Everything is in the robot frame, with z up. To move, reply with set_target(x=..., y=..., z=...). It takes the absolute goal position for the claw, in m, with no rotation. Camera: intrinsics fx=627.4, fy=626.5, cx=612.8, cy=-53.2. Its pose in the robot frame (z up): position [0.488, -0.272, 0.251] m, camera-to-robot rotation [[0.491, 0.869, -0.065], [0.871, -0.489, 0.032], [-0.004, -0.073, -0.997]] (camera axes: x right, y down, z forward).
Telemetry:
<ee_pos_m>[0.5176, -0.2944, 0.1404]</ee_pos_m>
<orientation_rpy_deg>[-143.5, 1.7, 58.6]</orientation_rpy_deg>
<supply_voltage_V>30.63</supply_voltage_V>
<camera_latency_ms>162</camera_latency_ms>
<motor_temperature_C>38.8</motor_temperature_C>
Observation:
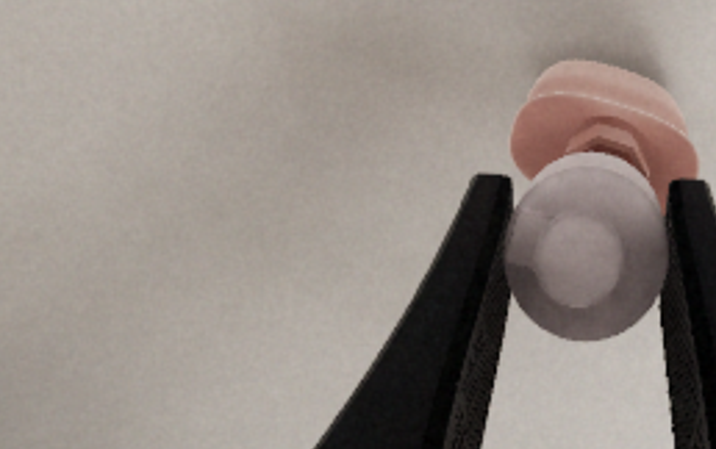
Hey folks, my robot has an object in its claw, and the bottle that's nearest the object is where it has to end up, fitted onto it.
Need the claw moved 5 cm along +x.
set_target(x=0.5676, y=-0.2944, z=0.1404)
